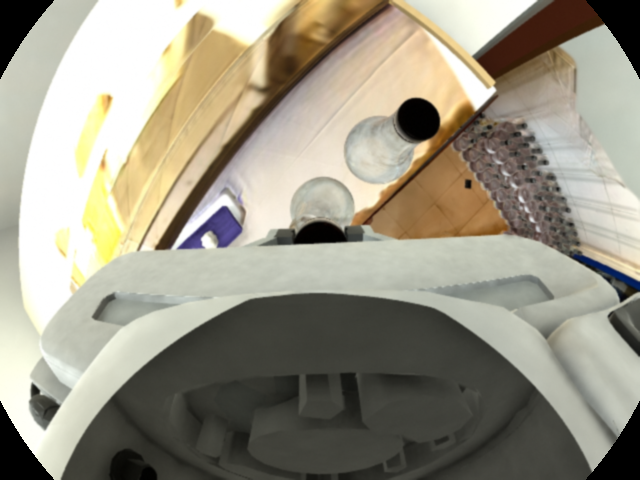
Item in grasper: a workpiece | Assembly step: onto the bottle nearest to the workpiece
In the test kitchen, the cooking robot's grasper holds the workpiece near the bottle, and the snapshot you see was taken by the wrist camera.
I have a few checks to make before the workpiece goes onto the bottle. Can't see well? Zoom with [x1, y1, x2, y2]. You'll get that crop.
[260, 190, 370, 300]
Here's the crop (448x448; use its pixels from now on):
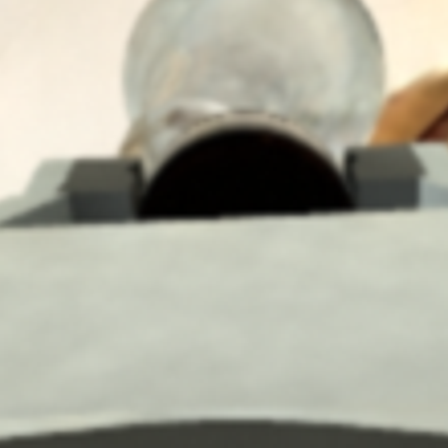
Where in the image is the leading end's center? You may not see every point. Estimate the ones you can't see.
(246, 211)
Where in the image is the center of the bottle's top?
(180, 190)
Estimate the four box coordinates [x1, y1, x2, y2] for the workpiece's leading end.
[143, 108, 348, 308]
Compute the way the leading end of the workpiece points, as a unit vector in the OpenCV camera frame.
[-0.01, -0.24, 0.97]
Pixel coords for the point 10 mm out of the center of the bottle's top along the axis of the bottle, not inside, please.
(171, 205)
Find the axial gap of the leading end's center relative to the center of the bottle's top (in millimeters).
21.0 mm
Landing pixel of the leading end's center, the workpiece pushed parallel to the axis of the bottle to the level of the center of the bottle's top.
(257, 179)
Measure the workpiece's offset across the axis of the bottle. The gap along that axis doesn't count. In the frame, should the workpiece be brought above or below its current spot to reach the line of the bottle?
Below
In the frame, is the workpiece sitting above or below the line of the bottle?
Above
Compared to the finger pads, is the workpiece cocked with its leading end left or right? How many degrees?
Can't tell exactly from this view: probably between 10° left and 28° right. I'd look again from closer, or from another side.
